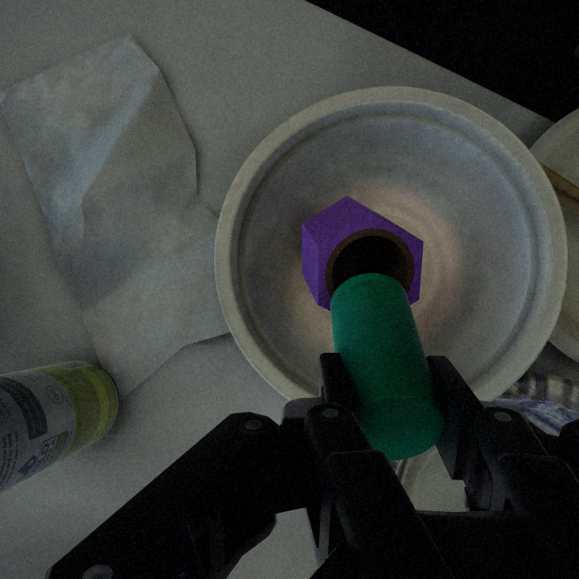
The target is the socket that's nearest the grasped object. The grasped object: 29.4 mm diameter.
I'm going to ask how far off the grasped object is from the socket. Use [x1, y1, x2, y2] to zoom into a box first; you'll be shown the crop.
[180, 120, 510, 450]
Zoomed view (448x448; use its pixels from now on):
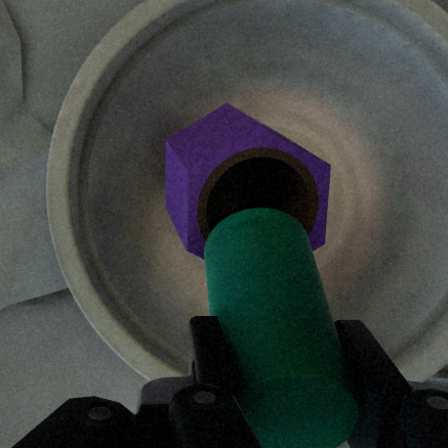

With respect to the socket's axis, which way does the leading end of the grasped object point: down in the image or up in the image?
Up

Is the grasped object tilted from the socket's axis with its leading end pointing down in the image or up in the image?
Up

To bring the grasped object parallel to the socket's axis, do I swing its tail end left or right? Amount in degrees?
Right, 6.0 degrees

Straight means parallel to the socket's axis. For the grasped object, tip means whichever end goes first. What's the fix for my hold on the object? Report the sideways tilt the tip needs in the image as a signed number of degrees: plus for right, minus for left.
-6.0°

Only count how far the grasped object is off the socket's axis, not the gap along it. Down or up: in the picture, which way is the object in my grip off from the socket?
down

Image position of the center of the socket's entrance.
(258,208)

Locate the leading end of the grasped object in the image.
(256,249)

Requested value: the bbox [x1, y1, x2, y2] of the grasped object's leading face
[203, 207, 309, 288]

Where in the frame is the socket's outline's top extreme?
(261,157)

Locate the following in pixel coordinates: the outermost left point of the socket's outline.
(206,210)

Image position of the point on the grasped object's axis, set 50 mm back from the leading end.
(284,388)

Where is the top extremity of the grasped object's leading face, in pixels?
(261,206)

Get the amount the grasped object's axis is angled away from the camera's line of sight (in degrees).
39.1 degrees

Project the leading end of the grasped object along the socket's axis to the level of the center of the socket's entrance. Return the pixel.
(249,241)

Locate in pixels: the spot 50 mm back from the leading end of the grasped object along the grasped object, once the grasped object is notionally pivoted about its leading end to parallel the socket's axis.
(316,329)

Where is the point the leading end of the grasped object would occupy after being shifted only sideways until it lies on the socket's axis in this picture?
(265,216)

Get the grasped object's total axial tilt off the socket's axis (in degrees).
19.2 degrees
